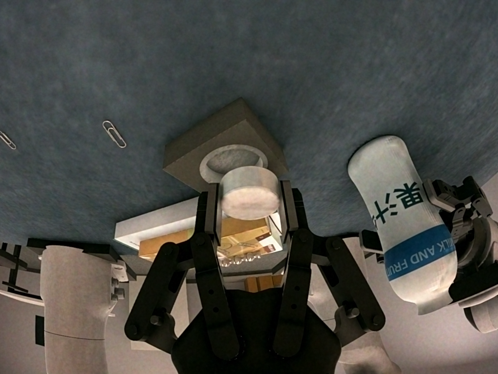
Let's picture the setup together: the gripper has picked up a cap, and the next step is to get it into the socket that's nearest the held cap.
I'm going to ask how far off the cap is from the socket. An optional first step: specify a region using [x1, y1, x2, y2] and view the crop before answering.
[190, 100, 320, 230]
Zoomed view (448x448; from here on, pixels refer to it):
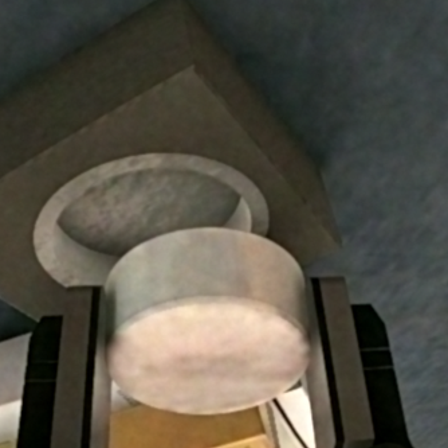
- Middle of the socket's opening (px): (152, 236)
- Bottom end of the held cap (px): (205, 294)
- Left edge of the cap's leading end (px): (106, 302)
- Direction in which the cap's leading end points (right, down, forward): [-0.04, -0.79, 0.61]
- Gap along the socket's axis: 12.9 mm
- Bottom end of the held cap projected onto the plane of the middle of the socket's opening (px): (196, 244)
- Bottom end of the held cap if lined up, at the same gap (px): (159, 287)
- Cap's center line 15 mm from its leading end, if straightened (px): (216, 358)
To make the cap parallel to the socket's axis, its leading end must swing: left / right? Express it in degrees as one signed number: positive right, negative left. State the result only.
-5.6
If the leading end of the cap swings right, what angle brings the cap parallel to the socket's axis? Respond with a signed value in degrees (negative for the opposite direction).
-5.6
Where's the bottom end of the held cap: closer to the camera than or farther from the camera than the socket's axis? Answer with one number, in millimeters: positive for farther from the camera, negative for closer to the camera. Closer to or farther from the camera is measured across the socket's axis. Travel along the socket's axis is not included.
+4.9
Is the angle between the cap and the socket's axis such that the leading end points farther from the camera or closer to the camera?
Farther
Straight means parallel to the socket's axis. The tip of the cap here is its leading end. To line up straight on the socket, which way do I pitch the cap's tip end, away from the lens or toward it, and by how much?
Toward the lens, 4.3°
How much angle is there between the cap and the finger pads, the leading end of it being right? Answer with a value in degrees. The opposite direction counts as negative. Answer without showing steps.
-0.6
